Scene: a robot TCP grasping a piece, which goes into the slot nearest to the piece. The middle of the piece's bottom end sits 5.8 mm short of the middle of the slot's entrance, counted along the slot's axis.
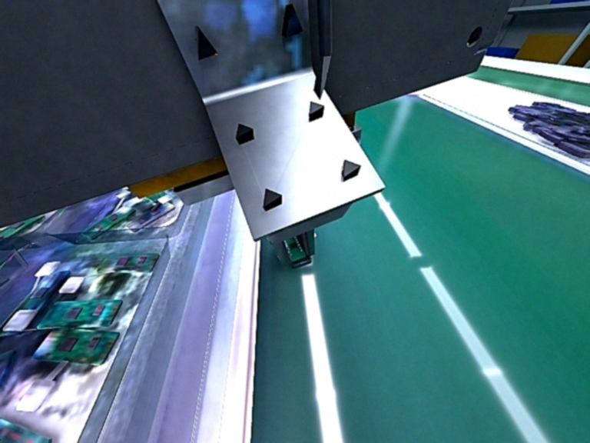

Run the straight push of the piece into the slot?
No. Tilt the piece's top 12° right, pivoting on its bottom. Shift the piece 0.002 m right and 0.003 m away from the camera. Then push it straight in.
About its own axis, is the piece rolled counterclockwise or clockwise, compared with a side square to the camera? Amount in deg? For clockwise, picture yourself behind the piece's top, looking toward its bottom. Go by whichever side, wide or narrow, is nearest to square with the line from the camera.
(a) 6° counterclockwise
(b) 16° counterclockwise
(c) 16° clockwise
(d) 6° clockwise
a
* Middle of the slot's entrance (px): (294, 245)
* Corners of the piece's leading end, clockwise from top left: (279, 233), (292, 228), (306, 256), (291, 262)
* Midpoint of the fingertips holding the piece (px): (293, 246)
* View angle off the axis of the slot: 38°
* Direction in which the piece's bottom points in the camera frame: [0.18, 0.69, 0.70]
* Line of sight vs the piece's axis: 39°
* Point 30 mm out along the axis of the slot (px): (295, 217)
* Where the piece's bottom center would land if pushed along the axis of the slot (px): (292, 249)
